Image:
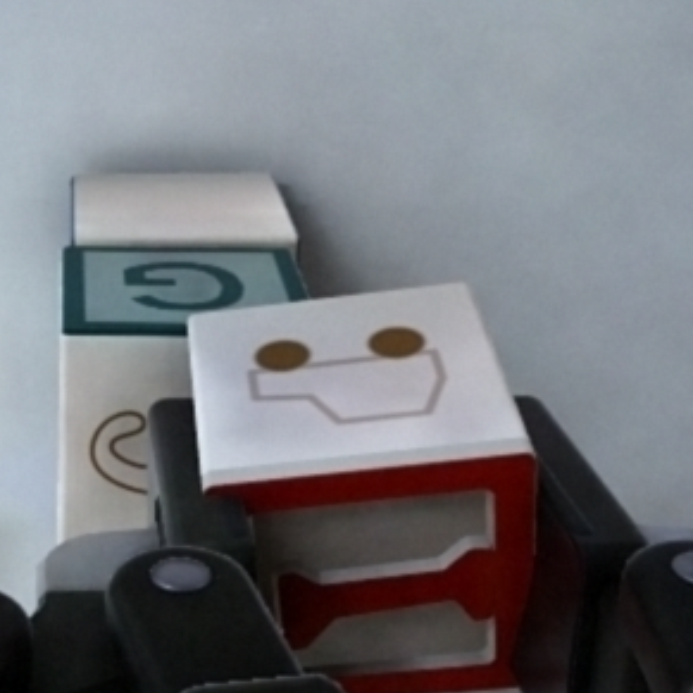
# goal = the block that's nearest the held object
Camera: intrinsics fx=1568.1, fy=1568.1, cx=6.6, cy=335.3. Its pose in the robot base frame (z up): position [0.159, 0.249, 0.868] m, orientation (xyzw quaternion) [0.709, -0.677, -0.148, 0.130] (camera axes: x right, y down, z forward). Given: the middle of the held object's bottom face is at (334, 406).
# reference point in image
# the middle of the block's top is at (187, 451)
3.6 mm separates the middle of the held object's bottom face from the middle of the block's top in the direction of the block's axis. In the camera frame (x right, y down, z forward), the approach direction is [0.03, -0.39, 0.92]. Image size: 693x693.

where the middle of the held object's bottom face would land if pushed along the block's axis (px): (329, 393)
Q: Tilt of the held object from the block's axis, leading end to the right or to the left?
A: right
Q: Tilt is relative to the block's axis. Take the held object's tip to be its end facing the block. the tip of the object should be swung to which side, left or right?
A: left
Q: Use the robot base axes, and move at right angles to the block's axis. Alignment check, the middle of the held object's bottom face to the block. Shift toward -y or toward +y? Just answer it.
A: +y
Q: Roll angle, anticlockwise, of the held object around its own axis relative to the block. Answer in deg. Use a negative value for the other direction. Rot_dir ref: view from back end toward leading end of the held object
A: +9
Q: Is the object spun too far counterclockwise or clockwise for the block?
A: Counterclockwise
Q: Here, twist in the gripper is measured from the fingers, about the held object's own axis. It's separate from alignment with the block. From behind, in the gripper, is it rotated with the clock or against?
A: against
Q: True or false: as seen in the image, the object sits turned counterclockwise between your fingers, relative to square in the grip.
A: True
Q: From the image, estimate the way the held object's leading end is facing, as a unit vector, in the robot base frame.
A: [0.19, 0.00, -0.98]
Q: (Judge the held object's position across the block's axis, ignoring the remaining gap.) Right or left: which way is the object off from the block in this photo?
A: It's off to the right.
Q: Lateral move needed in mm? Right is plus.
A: -17.3 mm
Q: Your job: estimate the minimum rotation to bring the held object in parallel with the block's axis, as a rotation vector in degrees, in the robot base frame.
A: [0, 11, 0]
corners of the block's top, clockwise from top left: (59, 330), (328, 333), (309, 566), (56, 562)
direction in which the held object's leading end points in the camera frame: [0.05, -0.55, 0.83]
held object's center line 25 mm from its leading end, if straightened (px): (375, 516)
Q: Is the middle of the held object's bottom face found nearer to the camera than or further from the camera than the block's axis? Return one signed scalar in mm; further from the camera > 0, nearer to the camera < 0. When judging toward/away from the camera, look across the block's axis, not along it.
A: -3.0
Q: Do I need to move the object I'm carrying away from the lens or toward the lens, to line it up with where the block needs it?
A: I need to move it away from the lens.
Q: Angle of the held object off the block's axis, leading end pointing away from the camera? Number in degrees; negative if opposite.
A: -10
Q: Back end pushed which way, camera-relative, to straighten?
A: Toward the camera.
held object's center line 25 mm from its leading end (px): (367, 556)
